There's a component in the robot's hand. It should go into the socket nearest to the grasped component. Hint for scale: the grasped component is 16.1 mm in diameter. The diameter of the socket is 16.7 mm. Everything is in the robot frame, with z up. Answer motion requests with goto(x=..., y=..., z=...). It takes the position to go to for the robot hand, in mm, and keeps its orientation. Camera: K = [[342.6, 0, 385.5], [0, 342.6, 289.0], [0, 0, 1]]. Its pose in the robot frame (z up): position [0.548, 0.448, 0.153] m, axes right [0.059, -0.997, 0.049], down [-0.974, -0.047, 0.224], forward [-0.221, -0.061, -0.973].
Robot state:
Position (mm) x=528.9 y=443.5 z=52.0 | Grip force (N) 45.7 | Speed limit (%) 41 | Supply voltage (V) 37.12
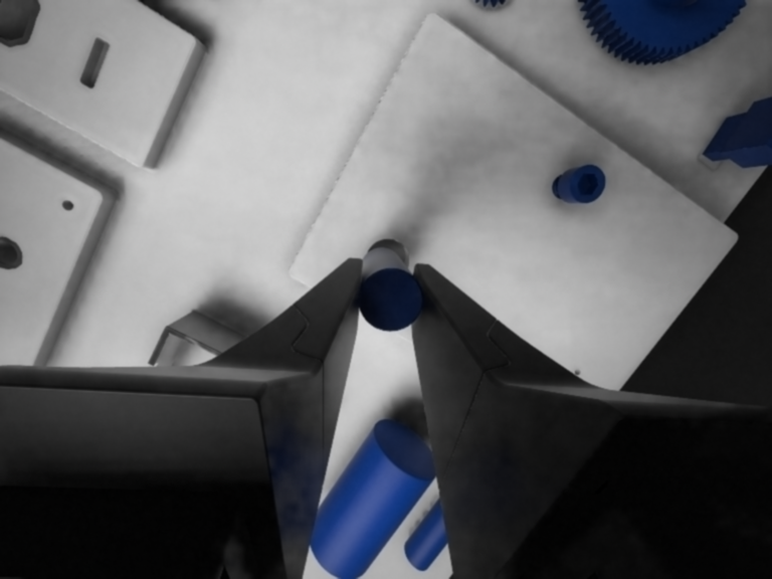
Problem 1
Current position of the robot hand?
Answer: x=528.9 y=443.5 z=52.0

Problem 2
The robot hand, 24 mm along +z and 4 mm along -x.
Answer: goto(x=524.9, y=443.5, z=76.0)

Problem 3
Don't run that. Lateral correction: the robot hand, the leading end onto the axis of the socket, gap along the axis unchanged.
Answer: goto(x=531.6, y=441.1, z=52.0)
